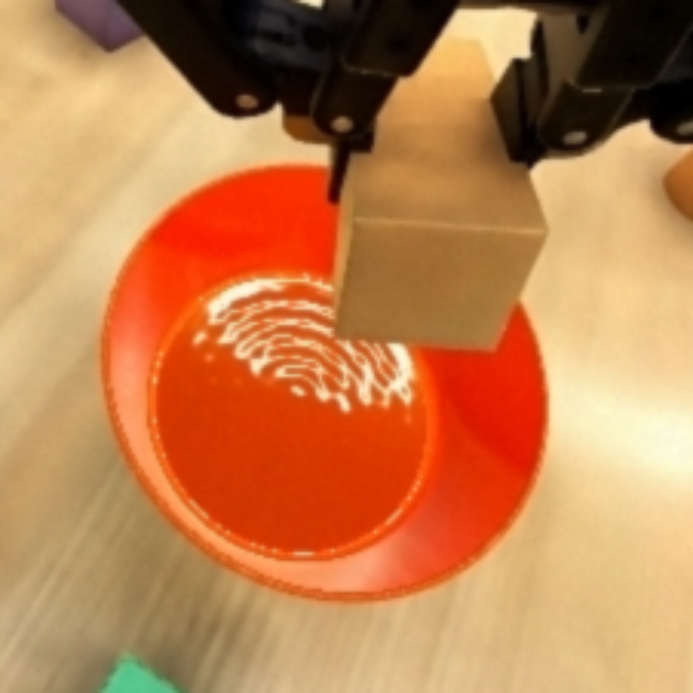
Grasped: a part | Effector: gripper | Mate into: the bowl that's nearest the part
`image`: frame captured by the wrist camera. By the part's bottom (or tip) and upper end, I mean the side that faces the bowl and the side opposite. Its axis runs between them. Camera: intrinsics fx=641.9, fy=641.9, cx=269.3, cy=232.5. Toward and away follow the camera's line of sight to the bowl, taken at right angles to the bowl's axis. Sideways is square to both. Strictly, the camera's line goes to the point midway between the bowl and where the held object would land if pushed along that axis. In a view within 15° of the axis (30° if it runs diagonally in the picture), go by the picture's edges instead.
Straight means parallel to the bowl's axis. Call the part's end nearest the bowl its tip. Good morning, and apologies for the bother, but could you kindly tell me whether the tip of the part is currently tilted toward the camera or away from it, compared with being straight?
Toward
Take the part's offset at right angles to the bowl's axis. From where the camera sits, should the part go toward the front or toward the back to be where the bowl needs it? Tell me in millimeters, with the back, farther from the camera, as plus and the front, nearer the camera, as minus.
-32 mm
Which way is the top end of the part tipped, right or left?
It's tipped left.
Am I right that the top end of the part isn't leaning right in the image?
Yes
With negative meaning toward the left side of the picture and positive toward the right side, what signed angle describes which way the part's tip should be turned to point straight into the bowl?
-13°
